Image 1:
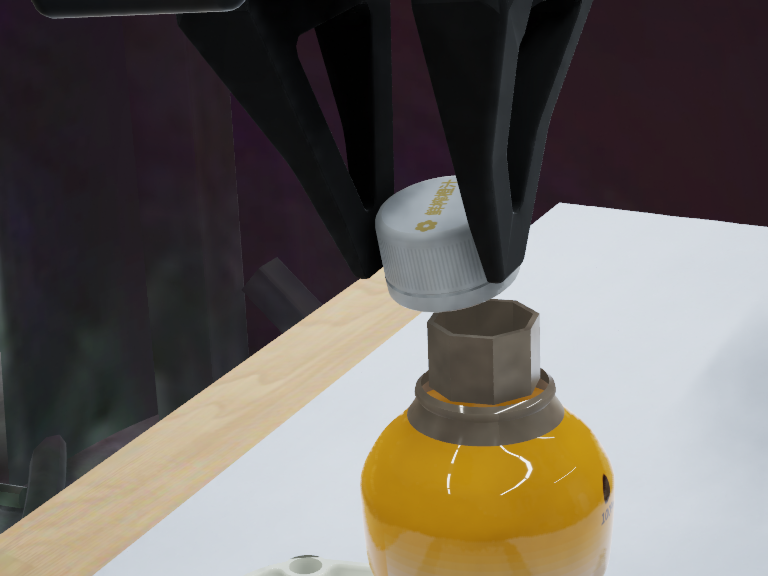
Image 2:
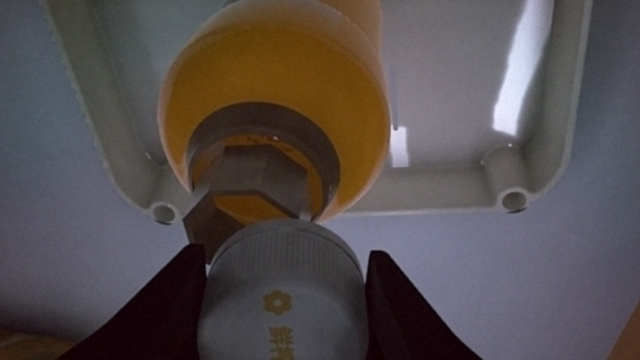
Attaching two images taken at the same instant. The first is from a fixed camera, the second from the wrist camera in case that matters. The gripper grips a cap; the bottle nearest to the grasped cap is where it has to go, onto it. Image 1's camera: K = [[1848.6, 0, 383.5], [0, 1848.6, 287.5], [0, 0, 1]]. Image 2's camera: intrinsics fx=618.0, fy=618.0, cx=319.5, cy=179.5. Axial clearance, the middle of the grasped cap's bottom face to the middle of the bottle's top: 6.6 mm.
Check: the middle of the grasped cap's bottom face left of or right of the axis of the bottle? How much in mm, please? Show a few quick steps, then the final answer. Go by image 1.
Leading end at (454, 277), bottle at (483, 317)
Gap along the axis ≈ 6.6 mm
Pushed straight on, it lands at (454, 303)
Its miss has a component of 28.2 px left
Scale that way ≈ 4.34 px/mm
Offset = 28.2 / 4.34 = 6.5 mm
Answer: left, 6.5 mm
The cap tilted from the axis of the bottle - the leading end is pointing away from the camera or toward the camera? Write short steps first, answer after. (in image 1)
If it were straight, the cap would be seen about 69° from end-on
It's seen about 61° from end-on
Its back end leans 69 - 61 = 8° toward the camera, so its leading end points away from the camera
Answer: away
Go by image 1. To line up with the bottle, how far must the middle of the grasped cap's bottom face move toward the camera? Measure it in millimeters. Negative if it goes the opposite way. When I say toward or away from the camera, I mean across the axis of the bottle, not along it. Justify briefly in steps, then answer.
Image 1: leading end at (454, 277), bottle at (483, 317)
Image 2: leading end at (286, 285), bottle at (244, 237)
Let g be the gap along the axis, d the offset away from image 1's camera, and s the offset to the right in image 1
s ≈ -6.5 mm
In image 1 it looks 9.5 mm out along the axis: 0.93 g + 0.37 d = 9.5
In image 2 it looks 10.7 mm across the axis (right is positive): 0.59 d - 0.81 s = 10.7
Solving: g = 6.6 mm, d = 9.2 mm
Answer: 9.2
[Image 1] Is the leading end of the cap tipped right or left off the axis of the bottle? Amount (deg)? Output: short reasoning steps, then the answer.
Leading end at (454, 277)
10 mm back along its center line: (445, 239)
If it were straight, that would be at (453, 236)
The difference has a component of 7.3 px left
At about 4.36 px/mm, that's 7.3 / 4.36 = 1.7 mm
Its back end leans asin(1.7 / 10) = 10° that way, so its leading end points right
Answer: right, 10°
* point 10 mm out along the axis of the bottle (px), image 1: (482, 276)
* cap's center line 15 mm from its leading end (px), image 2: (283, 333)
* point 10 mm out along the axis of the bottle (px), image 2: (234, 271)
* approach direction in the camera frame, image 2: [0.09, -0.59, 0.80]
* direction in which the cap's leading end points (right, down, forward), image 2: [-0.02, -0.42, 0.91]
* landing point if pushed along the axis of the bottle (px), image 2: (290, 262)
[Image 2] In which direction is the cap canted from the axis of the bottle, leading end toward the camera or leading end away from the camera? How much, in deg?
away, 13°
